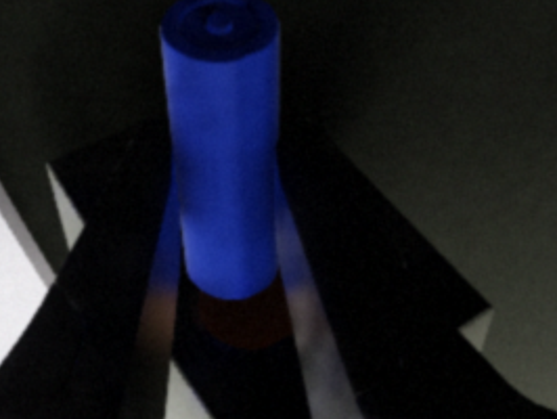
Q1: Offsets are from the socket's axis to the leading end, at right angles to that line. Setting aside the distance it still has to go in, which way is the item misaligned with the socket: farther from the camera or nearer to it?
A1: Farther

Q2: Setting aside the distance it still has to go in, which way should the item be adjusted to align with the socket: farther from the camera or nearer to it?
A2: Nearer

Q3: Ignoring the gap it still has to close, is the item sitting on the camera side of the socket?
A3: No

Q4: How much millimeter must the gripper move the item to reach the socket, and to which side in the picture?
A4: 2.7 mm to the right

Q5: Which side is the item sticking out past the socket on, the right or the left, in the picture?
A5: left
